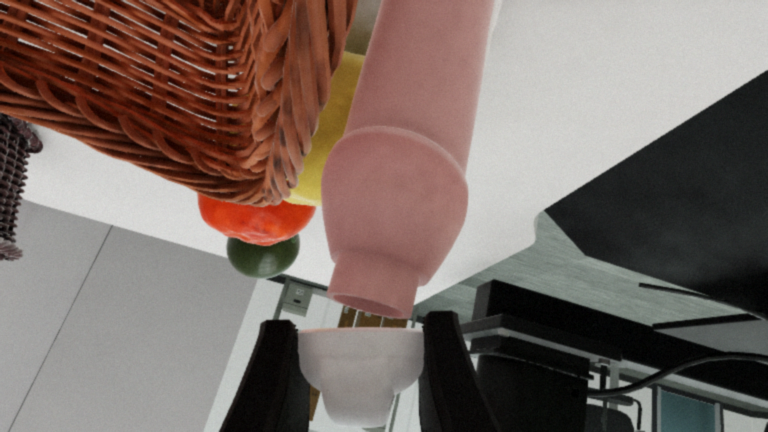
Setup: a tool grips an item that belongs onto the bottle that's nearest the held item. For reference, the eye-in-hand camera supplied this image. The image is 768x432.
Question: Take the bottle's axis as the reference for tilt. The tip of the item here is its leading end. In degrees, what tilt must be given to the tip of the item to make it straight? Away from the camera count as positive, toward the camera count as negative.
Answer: +4.0°
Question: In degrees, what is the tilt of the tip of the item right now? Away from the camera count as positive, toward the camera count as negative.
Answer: -4.0°
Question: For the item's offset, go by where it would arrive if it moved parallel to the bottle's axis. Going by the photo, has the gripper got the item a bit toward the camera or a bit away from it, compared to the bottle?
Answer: A bit away from the camera, 4 mm.
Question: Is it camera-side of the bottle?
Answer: No.
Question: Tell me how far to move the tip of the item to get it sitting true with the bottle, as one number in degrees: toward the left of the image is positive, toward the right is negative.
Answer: -14.4°
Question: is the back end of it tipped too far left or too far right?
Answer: right
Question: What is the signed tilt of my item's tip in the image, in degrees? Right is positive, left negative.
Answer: -14.4°
